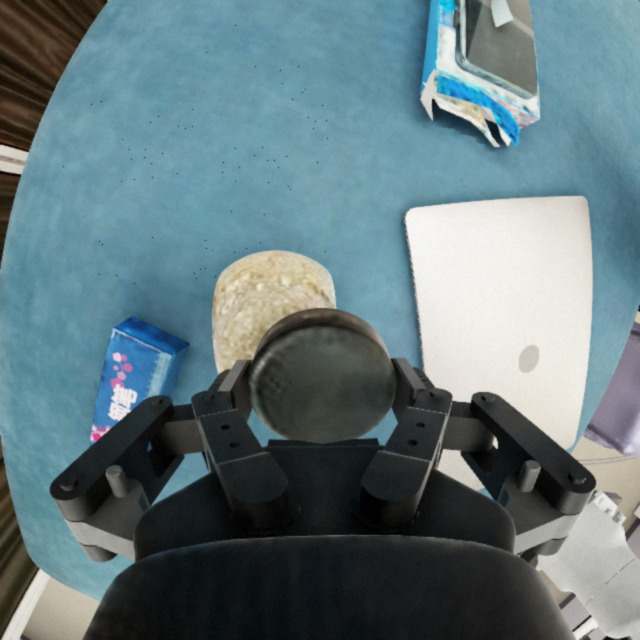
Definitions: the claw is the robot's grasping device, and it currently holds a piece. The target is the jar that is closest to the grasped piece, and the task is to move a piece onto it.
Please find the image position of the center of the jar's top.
[273, 354]

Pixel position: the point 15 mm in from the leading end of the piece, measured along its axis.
[321, 389]

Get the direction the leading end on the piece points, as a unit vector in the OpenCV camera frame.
[0.00, -0.40, 0.92]

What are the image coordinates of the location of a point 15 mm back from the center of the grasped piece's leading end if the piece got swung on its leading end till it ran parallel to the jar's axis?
[325, 384]

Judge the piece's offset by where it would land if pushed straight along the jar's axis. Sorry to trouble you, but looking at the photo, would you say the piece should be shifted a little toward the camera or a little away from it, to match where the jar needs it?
toward

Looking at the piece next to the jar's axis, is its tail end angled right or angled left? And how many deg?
left, 7°

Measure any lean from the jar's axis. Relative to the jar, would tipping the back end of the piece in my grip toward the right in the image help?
Yes

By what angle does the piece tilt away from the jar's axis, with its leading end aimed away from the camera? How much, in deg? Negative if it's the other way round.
-9
